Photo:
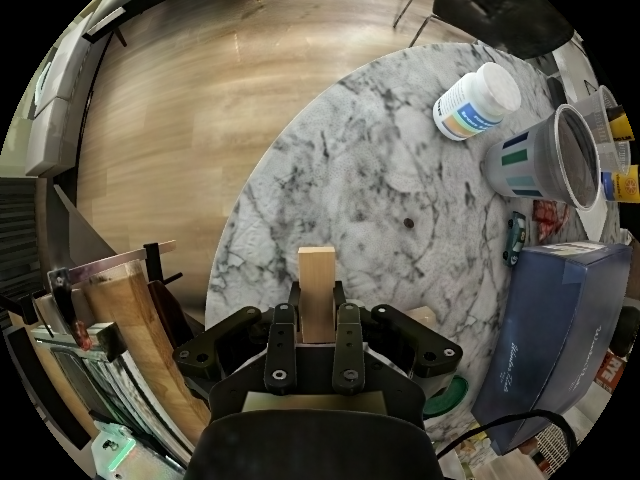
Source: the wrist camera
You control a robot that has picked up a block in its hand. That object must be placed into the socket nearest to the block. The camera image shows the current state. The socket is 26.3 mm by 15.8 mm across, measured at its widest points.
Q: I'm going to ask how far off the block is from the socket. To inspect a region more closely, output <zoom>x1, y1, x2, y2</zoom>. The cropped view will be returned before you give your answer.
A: <zoom>250, 220, 420, 390</zoom>
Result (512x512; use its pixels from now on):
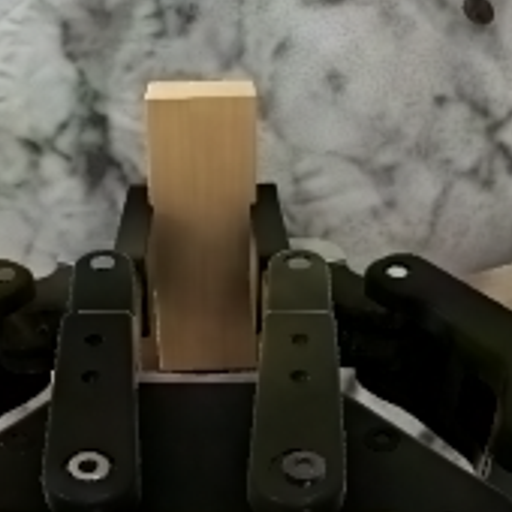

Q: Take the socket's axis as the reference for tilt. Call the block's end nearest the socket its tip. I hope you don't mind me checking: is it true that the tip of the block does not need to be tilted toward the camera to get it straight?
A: No

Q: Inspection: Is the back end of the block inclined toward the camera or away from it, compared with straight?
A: The back end is inclined 5° toward the camera.

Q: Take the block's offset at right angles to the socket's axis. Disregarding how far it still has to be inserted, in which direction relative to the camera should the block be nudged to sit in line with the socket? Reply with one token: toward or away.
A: toward

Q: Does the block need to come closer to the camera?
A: Yes.

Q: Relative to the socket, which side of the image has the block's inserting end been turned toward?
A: Right

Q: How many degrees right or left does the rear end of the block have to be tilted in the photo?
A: 3° right.

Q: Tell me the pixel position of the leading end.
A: (207, 354)

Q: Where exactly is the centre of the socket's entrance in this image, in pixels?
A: (205, 389)

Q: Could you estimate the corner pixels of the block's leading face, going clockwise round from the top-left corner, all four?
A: (162, 340), (252, 338), (255, 369), (160, 371)

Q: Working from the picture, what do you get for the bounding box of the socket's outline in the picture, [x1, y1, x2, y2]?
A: [152, 371, 256, 407]

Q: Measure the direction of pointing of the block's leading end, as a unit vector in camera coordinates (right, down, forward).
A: [0.02, 0.98, 0.21]

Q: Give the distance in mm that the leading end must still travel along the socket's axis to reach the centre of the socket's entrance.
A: 5.5 mm

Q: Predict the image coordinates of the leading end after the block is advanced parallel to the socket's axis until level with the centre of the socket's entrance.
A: (207, 371)

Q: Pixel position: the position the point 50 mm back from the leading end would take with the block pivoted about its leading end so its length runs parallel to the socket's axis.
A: (213, 183)
